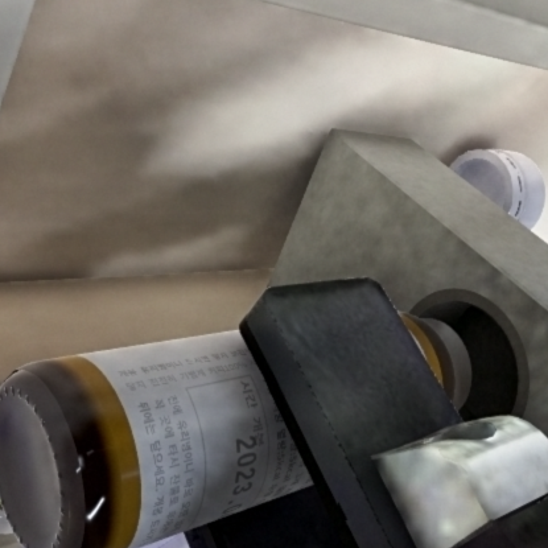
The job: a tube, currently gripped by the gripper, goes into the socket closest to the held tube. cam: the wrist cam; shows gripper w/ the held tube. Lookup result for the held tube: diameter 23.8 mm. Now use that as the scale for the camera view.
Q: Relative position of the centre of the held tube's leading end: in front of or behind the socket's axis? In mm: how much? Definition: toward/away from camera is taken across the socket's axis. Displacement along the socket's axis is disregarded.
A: Behind, 5 mm
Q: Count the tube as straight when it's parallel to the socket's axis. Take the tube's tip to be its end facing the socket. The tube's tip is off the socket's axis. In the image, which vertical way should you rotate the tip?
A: Down
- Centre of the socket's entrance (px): [456, 372]
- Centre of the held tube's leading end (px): [429, 368]
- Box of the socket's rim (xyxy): [401, 300, 518, 444]
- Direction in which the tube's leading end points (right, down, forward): [0.70, -0.13, 0.70]
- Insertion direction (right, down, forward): [0.70, -0.10, 0.70]
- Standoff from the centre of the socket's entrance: 1 mm
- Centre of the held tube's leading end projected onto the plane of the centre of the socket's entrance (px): [433, 368]
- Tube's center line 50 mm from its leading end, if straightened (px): [185, 418]
